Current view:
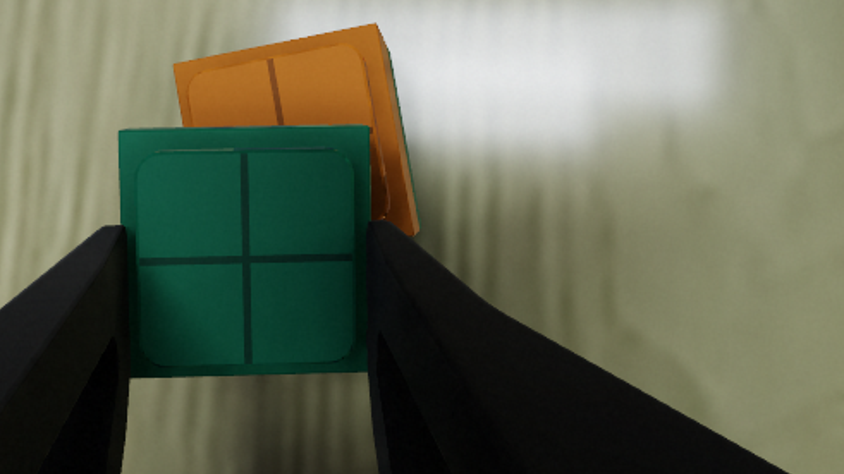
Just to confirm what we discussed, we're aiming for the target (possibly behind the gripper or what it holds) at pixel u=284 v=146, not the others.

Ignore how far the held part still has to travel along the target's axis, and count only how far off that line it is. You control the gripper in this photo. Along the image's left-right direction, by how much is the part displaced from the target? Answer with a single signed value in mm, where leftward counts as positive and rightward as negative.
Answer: +3.6 mm
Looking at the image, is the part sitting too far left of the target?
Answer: Yes
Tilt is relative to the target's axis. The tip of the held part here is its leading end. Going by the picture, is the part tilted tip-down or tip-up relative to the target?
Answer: tip-up
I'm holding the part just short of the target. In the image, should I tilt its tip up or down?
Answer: Down
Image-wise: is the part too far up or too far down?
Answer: Too far down
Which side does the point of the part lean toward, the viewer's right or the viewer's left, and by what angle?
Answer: The viewer's left, 12°
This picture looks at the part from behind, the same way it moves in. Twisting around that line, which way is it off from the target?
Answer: Clockwise.
